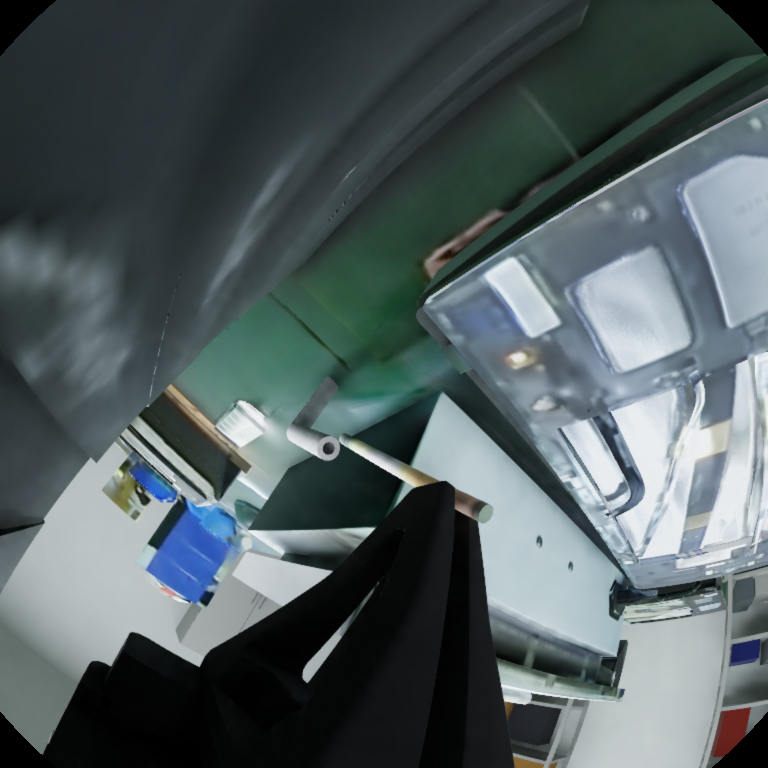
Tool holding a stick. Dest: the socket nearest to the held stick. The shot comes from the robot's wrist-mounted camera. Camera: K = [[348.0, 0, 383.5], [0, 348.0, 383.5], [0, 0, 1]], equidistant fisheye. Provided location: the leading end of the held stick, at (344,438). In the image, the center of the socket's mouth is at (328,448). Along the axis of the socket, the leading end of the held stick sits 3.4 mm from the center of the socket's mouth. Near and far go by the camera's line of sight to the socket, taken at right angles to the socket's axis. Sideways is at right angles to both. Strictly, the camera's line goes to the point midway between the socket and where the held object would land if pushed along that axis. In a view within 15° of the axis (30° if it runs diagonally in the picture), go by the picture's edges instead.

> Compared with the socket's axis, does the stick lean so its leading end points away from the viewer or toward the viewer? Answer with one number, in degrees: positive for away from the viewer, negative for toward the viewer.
1

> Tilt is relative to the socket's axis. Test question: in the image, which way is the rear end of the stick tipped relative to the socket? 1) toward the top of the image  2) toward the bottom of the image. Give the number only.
2

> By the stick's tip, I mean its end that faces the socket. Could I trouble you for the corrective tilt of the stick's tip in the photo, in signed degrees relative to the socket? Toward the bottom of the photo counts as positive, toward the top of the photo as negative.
+4°

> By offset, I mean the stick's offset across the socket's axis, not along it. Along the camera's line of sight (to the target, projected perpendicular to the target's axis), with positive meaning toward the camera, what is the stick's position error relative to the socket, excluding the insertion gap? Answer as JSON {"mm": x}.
{"mm": -3.4}

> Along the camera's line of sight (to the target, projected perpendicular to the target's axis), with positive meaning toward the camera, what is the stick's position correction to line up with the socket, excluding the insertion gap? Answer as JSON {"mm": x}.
{"mm": 3.4}

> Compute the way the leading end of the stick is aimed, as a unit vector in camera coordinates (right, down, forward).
[-0.48, -0.07, 0.88]

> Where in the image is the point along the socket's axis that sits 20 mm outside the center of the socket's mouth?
(348,457)

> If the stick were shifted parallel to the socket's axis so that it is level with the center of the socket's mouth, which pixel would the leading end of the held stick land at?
(340,437)

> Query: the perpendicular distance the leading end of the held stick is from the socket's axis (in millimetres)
7.2 mm

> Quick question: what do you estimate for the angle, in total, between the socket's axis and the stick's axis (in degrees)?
5°
